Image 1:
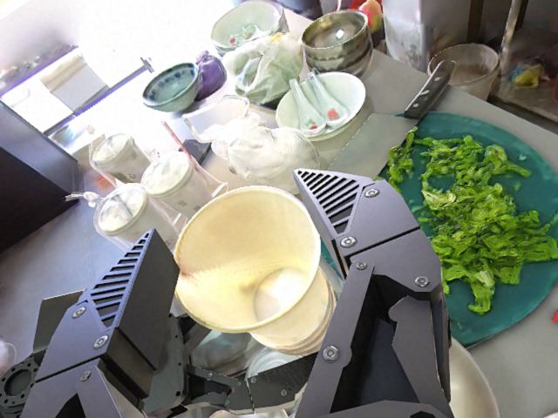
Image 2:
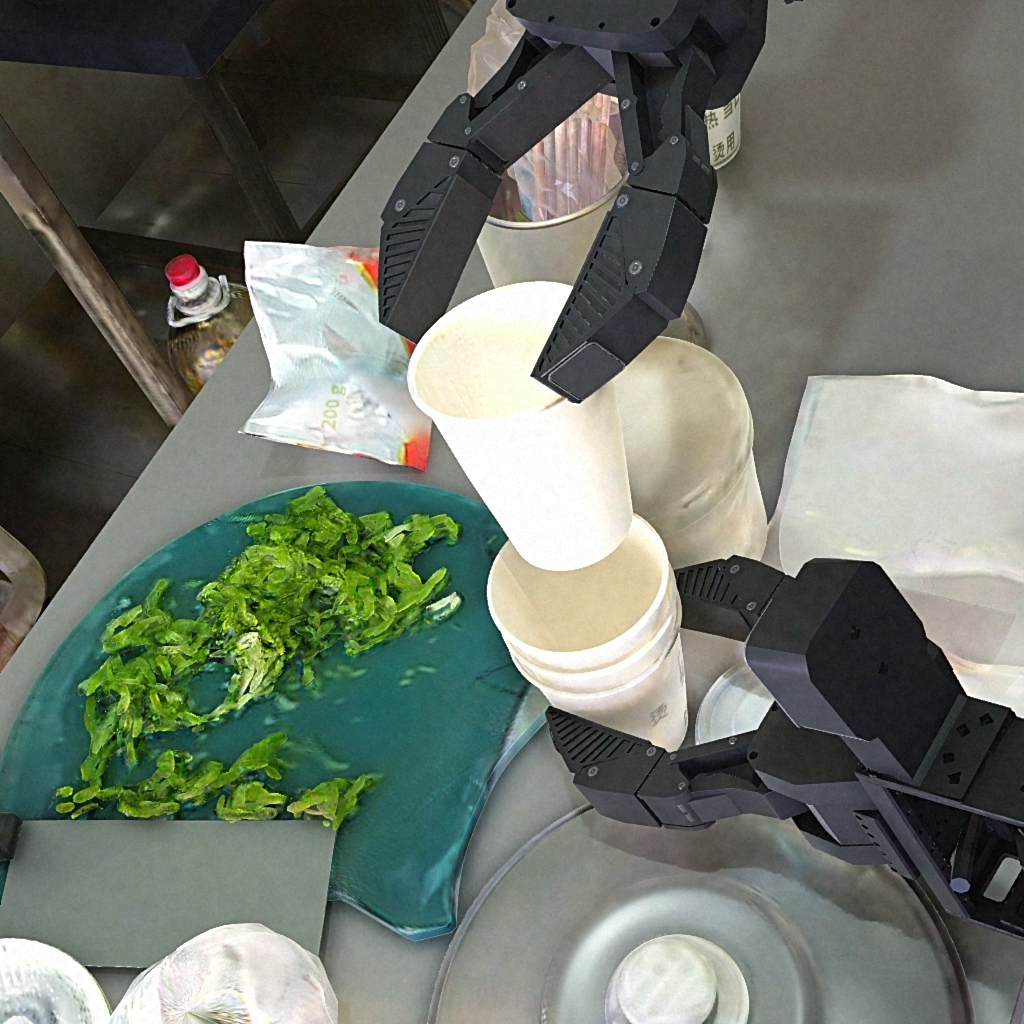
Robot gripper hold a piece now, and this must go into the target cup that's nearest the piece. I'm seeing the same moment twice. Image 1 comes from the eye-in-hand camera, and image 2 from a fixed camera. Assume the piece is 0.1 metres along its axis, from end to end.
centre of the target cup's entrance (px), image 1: (283, 297)
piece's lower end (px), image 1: (287, 302)
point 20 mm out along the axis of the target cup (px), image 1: (275, 289)
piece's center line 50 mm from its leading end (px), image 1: (269, 280)
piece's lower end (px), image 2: (573, 524)
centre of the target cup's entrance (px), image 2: (576, 576)
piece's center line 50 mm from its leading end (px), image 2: (541, 441)
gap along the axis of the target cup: 18.8 mm
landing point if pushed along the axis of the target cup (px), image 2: (583, 549)
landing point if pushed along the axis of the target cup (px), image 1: (294, 309)
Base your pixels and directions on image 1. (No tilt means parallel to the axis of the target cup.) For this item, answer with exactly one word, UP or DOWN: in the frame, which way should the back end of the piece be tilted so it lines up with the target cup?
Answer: UP
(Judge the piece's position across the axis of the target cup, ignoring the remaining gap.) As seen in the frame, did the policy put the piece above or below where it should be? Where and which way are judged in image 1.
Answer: Below
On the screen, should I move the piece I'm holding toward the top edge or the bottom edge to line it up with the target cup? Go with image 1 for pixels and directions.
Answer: top
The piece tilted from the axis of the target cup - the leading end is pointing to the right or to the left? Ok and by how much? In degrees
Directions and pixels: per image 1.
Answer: left, 6 degrees
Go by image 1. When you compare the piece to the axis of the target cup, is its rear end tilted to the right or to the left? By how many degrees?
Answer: right, 6 degrees
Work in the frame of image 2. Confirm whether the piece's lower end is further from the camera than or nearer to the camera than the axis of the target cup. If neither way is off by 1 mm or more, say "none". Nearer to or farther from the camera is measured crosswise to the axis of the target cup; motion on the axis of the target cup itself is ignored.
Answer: further
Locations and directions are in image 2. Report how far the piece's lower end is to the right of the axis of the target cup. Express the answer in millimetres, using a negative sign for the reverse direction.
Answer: 7.5
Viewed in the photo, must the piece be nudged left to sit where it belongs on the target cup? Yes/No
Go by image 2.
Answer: Yes
